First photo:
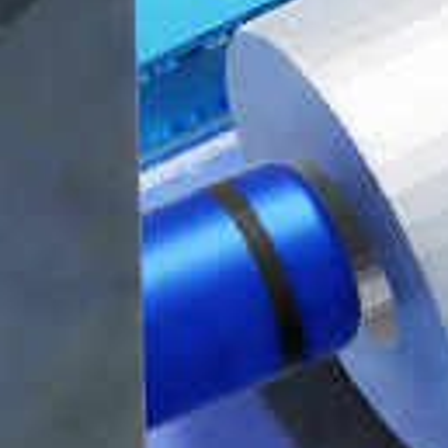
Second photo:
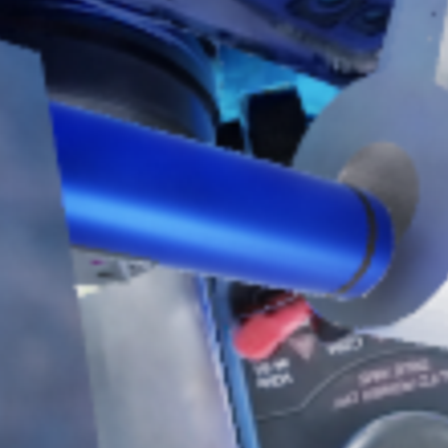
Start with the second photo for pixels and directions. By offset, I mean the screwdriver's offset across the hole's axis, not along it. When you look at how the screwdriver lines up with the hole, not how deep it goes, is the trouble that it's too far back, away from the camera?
No

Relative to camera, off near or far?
Near

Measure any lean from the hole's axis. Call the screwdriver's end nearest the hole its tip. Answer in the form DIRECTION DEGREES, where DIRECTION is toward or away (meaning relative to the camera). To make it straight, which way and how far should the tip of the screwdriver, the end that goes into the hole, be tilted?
toward 4

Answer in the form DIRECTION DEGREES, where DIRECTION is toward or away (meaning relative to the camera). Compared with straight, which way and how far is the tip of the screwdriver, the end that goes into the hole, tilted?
away 4

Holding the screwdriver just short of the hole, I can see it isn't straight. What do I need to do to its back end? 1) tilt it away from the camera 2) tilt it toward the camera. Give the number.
1

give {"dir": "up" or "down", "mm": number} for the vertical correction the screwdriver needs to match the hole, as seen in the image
{"dir": "up", "mm": 7.4}

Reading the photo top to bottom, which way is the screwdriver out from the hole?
Toward the bottom
